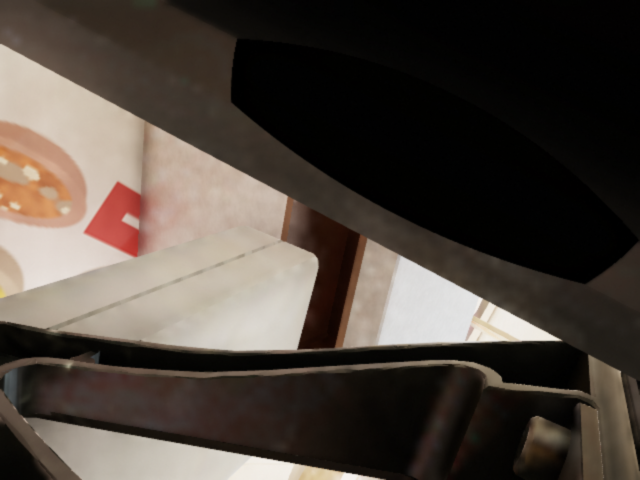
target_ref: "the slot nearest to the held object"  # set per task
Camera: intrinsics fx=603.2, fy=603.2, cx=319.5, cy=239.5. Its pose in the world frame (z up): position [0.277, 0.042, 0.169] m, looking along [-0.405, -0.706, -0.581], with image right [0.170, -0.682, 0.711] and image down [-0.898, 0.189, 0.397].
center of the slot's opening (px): (308, 300)
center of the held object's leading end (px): (263, 331)
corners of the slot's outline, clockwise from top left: (295, 188), (362, 222), (321, 407), (265, 363)
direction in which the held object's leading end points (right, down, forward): [0.44, -0.20, 0.88]
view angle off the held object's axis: 38°
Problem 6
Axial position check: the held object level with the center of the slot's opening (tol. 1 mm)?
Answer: no
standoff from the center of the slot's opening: 12.5 mm
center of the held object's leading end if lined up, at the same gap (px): (273, 314)
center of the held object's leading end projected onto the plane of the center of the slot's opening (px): (299, 317)
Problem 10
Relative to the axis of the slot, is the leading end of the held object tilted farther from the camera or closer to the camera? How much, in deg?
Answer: farther, 16°
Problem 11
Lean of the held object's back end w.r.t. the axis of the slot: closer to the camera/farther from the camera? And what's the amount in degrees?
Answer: closer, 16°
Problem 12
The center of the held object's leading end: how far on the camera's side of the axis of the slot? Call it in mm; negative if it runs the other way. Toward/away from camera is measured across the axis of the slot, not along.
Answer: -6.0
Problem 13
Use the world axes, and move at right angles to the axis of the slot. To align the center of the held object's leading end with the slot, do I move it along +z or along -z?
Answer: +z
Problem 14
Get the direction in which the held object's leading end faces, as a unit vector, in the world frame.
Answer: [-0.10, -0.96, -0.28]
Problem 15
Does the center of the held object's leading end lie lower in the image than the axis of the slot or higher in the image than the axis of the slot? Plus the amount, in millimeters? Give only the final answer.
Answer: lower, 3.1 mm
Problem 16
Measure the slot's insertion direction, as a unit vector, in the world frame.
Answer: [0.00, -1.00, 0.00]
